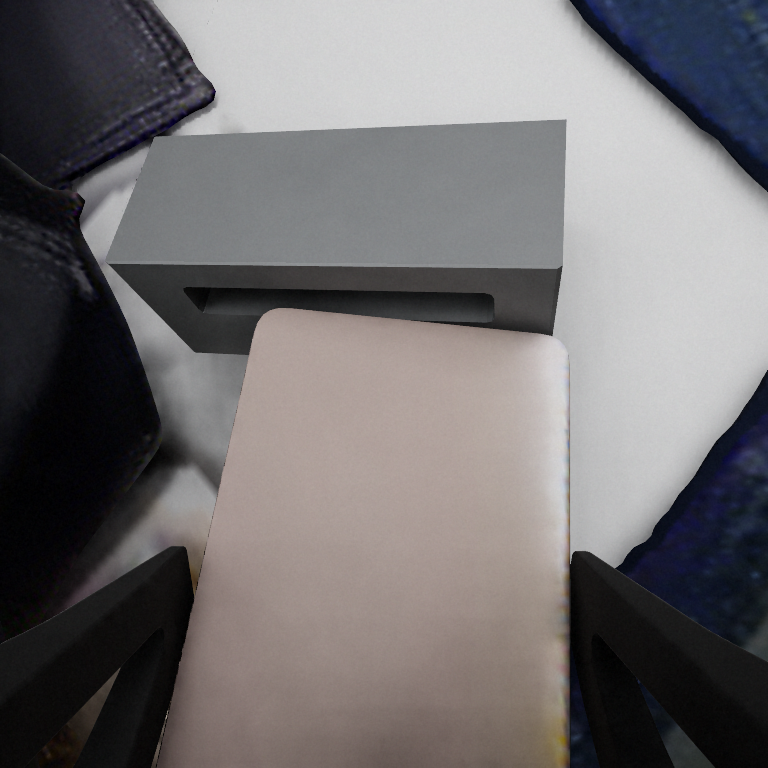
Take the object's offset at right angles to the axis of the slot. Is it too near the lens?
No

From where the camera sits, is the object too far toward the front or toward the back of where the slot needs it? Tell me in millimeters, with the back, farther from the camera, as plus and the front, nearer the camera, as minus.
+2 mm

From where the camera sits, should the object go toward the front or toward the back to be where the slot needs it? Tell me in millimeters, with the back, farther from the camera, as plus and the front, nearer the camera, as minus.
-2 mm

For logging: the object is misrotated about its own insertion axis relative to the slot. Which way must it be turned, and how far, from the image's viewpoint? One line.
counterclockwise 10 degrees

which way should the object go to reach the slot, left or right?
left

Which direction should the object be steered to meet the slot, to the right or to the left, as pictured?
It should be steered to the left.

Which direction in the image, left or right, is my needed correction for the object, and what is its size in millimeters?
Left, 19 mm
